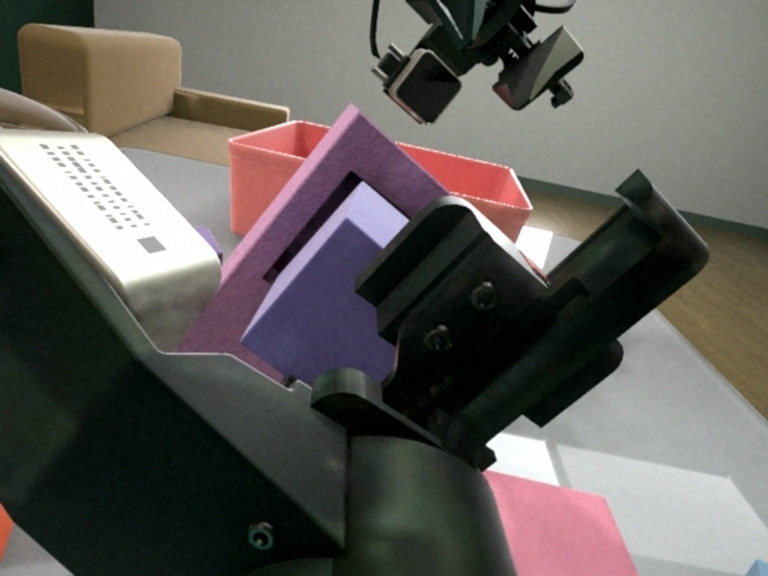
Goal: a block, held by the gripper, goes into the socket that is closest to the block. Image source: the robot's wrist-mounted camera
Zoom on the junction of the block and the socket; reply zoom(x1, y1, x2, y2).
zoom(200, 60, 570, 430)
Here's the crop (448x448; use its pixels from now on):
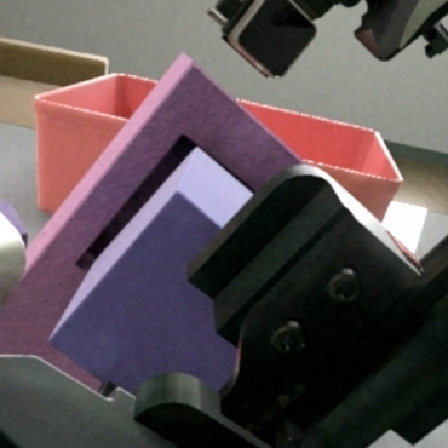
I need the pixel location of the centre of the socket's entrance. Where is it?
(195, 247)
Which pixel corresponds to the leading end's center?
(207, 258)
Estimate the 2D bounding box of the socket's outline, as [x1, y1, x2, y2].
[74, 129, 308, 347]
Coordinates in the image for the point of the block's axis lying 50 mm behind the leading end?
(193, 319)
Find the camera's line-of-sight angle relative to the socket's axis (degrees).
25 degrees
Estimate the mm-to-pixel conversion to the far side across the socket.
2.4
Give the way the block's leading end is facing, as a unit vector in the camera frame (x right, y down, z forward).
[0.06, -0.38, 0.92]
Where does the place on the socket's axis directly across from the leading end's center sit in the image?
(199, 260)
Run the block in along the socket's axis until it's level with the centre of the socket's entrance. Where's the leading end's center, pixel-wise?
(202, 245)
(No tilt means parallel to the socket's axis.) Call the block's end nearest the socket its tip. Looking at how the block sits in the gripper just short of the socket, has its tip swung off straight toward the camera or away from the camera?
Its tip has swung 9° away from the camera.
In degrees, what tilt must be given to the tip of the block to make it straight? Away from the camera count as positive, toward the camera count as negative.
-9°
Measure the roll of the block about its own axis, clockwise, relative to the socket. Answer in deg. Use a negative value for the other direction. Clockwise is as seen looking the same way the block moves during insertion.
0
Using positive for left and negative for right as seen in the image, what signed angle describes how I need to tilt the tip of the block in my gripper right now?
12°
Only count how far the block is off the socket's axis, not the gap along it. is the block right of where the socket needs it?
yes
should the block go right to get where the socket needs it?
no
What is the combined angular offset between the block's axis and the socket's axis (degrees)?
15 degrees
